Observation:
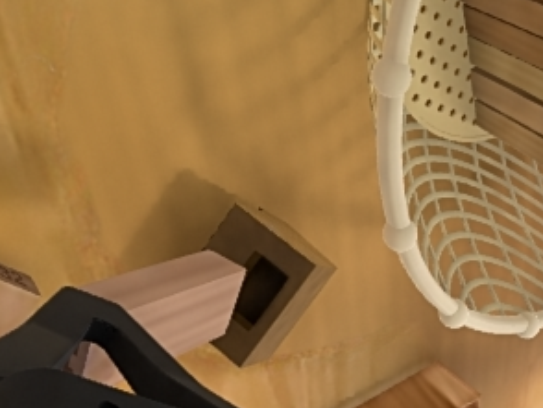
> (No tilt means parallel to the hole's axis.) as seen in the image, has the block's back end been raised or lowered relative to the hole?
it's been lowered.

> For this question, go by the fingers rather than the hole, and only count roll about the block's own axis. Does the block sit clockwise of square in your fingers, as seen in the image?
No

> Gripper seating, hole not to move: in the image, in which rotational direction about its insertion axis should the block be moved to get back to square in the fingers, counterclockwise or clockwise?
Clockwise

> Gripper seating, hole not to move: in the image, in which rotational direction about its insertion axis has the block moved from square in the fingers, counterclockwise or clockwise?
Counterclockwise

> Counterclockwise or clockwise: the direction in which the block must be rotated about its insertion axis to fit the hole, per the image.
clockwise

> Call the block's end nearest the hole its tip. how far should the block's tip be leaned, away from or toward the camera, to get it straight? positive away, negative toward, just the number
+12°
